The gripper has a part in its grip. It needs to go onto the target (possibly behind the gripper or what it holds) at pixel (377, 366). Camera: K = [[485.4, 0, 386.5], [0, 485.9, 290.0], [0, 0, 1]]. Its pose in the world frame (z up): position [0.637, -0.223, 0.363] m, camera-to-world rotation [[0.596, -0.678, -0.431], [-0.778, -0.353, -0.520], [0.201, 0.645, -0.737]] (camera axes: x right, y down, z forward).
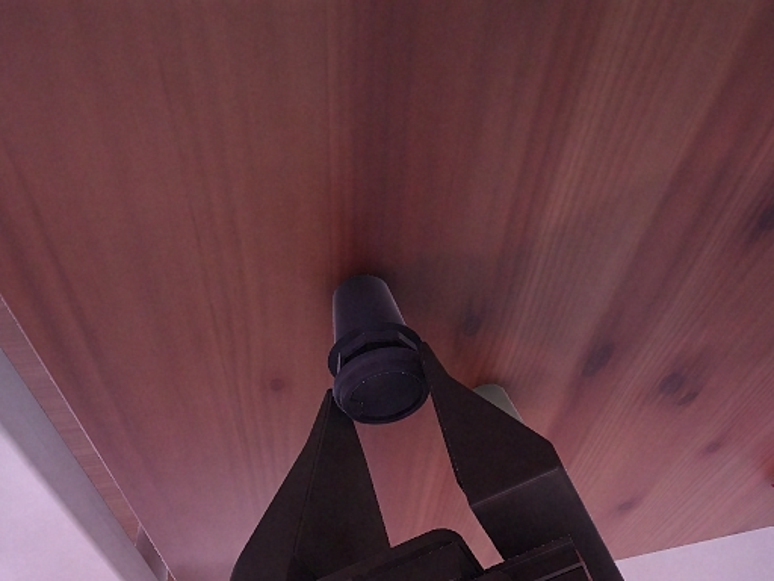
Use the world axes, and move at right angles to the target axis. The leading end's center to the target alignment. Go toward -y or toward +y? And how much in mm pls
1.8 mm +y

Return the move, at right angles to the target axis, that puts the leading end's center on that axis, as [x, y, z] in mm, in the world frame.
[1.3, 1.8, 0.0]

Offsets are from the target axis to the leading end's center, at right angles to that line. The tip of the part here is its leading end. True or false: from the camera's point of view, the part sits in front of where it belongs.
False

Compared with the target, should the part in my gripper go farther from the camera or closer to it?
It should go closer to the camera.

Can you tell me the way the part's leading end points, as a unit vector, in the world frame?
[-0.01, -0.01, -1.00]

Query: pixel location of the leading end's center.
(382, 382)

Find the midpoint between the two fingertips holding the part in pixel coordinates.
(385, 377)

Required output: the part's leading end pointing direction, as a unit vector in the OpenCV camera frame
[-0.20, -0.63, 0.75]

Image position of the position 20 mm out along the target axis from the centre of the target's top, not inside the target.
(389, 412)

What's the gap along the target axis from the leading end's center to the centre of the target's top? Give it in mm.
5.7 mm

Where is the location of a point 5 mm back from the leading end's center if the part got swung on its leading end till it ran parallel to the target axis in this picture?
(385, 393)
